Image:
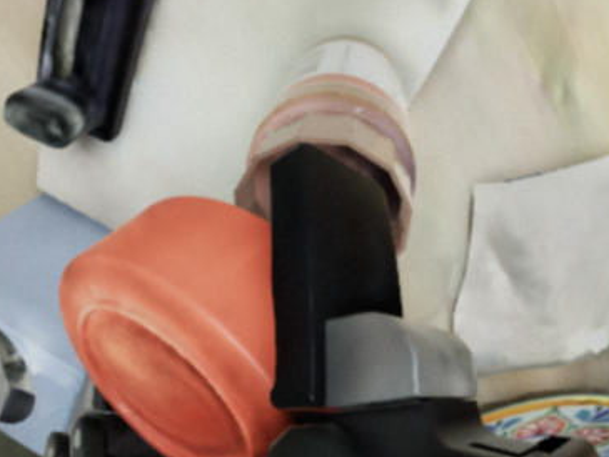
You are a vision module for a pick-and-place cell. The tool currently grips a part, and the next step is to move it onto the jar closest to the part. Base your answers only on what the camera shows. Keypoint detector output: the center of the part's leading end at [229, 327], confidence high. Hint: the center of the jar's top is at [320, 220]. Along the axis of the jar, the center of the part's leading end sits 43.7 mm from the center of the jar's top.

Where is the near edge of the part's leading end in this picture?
[258, 214]
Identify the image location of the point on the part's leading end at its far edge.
[210, 395]
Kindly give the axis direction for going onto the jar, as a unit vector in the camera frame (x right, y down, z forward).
[0.35, -0.54, 0.77]
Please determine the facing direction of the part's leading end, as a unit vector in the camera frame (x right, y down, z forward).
[0.62, -0.42, 0.67]
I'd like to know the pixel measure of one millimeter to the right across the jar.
3.7
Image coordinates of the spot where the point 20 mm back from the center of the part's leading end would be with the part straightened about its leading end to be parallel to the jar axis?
[191, 414]
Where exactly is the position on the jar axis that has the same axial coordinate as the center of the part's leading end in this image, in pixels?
[287, 350]
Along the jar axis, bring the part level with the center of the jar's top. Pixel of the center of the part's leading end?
[278, 204]
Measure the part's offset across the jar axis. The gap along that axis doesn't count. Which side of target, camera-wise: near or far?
Near.
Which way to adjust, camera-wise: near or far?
Far.
